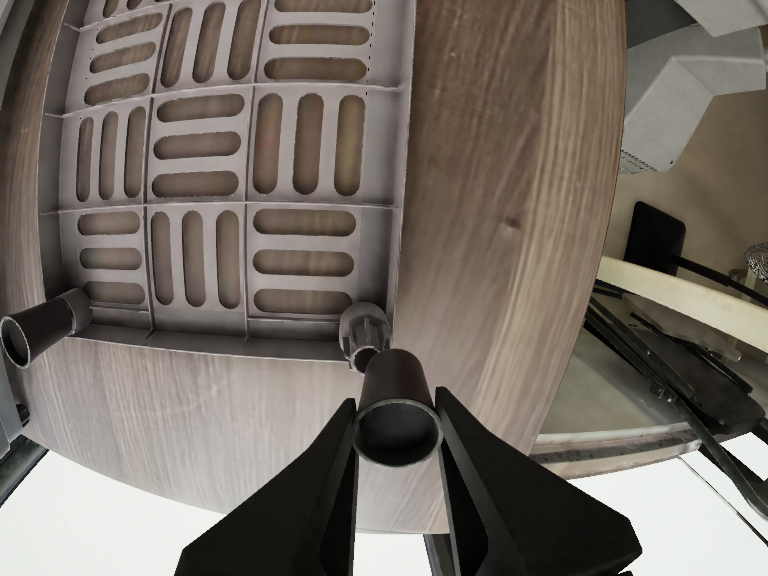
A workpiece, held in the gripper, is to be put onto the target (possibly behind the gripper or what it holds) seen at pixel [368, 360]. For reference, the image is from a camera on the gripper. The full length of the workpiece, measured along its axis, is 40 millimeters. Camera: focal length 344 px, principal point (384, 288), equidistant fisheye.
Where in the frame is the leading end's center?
(394, 372)
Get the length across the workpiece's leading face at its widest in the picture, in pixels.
57 px
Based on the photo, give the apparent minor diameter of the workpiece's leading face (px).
49 px
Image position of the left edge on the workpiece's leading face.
(366, 376)
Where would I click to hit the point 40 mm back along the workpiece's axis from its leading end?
(397, 437)
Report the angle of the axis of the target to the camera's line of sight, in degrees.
27°
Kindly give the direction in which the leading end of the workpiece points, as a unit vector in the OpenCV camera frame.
[0.00, -0.26, 0.97]
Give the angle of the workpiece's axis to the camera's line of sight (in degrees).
29°
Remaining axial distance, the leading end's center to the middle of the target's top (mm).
3.9 mm
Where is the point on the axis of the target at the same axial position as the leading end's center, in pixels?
(368, 365)
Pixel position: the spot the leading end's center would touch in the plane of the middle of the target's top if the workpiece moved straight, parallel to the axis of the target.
(392, 368)
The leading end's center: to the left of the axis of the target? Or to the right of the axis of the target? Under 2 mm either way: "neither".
Right
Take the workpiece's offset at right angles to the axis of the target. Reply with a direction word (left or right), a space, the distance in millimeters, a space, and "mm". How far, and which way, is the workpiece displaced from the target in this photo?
right 9.2 mm
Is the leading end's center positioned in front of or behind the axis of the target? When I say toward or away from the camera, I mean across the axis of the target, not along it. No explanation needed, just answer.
Behind
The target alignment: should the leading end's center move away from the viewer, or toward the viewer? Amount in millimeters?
Toward, 5.5 mm
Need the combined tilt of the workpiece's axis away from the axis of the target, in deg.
6°
